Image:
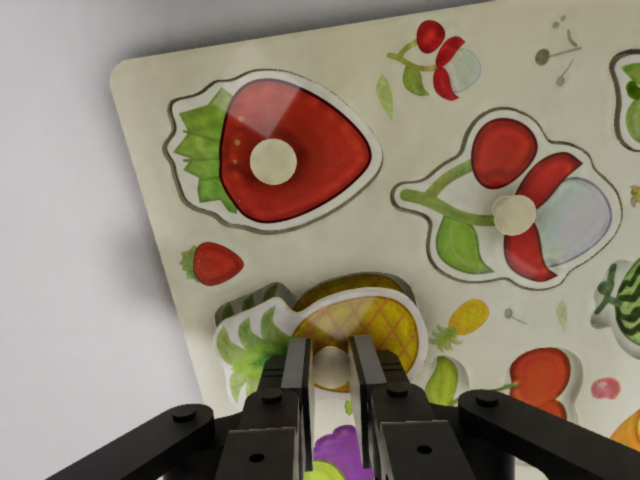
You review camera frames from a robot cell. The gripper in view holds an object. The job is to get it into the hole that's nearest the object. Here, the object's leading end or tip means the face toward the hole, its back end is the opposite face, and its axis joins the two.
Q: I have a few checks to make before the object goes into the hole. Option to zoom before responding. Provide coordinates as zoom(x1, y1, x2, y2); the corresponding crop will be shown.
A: zoom(140, 140, 480, 480)
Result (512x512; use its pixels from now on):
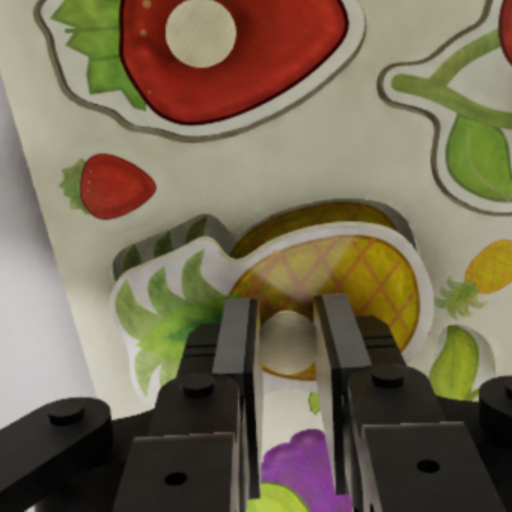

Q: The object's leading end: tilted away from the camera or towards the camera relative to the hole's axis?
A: Away

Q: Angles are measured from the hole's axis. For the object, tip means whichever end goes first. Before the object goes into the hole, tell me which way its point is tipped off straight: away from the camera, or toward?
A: Away

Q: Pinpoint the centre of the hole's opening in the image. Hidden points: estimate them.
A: (270, 286)

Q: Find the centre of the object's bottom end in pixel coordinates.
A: (274, 310)

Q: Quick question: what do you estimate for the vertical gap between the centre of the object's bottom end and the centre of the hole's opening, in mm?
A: 10

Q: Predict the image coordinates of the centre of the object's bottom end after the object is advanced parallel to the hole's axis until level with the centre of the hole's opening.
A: (271, 286)

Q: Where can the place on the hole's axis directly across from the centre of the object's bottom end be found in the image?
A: (274, 309)

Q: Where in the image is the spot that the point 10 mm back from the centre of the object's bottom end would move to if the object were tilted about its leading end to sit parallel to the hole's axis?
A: (279, 337)

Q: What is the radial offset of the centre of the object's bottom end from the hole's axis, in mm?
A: 0
